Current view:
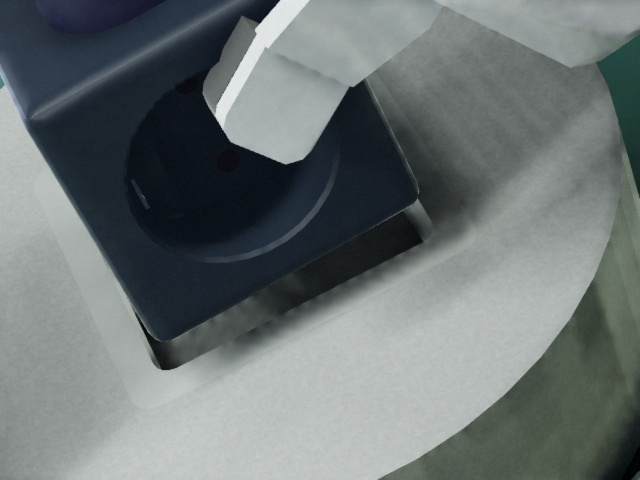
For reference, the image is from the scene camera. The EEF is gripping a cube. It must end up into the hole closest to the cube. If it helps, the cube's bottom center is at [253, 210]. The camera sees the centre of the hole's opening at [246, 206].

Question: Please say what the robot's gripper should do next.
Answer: Swing the cube's upper end 3° to the right and 12° nearer to the camera, pivoting on its bottom. Move the cube 9.3 mm further from the camera. Then slide it straight in.
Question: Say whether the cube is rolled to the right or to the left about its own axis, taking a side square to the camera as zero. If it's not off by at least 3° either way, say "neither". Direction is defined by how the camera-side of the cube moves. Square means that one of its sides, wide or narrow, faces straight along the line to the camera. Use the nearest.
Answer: neither
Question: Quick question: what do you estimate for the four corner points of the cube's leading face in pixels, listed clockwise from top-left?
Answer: [99, 214], [332, 83], [423, 206], [167, 351]
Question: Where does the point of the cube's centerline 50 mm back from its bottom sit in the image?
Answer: [144, 9]
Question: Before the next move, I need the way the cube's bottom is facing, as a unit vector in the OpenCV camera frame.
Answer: [0.39, 0.73, 0.56]
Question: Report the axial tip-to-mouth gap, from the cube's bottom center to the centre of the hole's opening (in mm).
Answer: 7.5 mm
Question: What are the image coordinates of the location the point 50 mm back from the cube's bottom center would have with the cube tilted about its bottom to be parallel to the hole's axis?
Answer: [172, 32]
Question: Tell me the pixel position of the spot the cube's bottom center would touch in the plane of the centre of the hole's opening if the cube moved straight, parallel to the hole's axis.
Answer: [265, 235]
